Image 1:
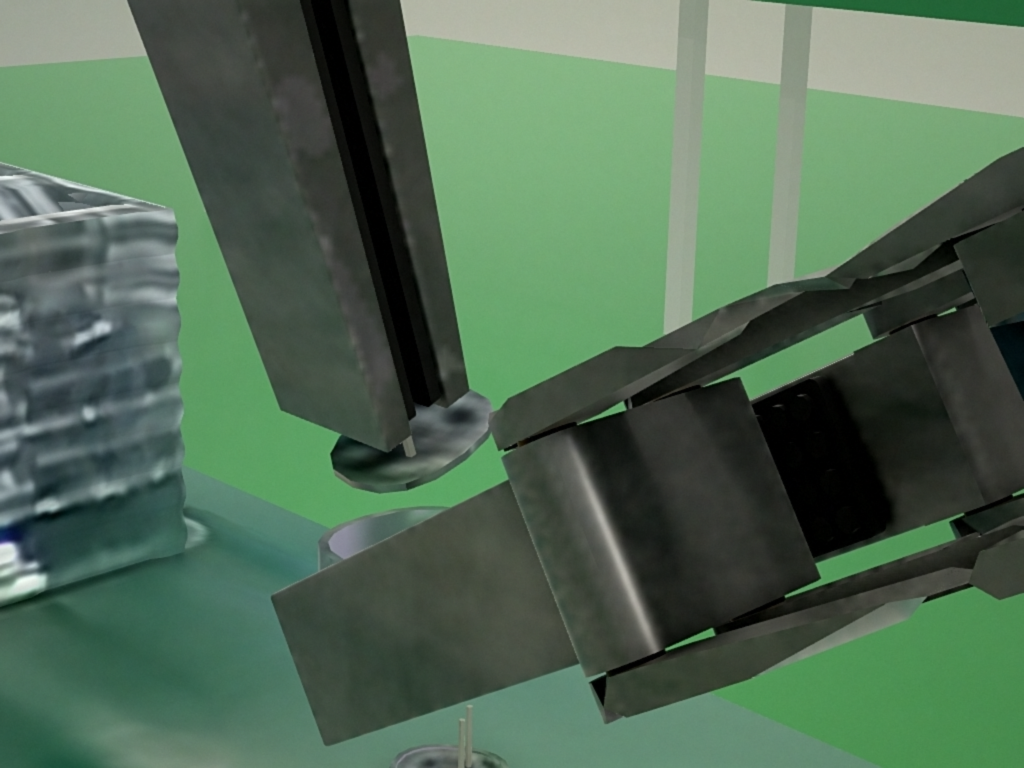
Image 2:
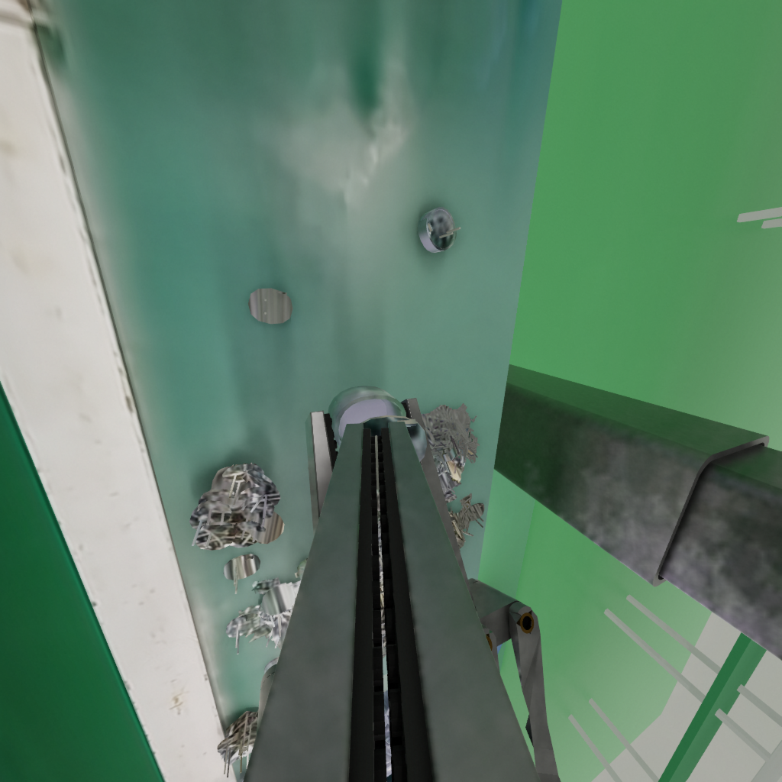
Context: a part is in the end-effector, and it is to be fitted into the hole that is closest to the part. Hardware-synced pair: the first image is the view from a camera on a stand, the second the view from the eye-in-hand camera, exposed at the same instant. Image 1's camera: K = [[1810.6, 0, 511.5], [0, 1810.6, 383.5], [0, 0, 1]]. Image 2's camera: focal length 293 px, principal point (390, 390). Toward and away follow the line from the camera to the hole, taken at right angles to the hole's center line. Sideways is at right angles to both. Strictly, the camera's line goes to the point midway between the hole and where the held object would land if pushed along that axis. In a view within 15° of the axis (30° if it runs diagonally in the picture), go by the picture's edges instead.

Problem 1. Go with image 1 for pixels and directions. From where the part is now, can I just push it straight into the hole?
No. Tilt the part's tail end 13° right and 15° to the far side, pivoting on its leading end. Then guide it straight in.
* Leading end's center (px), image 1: (414, 440)
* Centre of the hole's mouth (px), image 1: (414, 539)
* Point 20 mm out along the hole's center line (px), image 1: (415, 403)
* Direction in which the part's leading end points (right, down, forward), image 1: [0.19, 0.83, 0.53]
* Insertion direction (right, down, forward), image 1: [-0.02, 0.96, 0.29]
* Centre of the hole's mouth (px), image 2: (372, 426)
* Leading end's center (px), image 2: (388, 444)
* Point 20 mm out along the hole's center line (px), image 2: (395, 452)
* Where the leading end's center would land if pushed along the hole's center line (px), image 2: (371, 426)
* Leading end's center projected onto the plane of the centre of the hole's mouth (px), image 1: (413, 539)
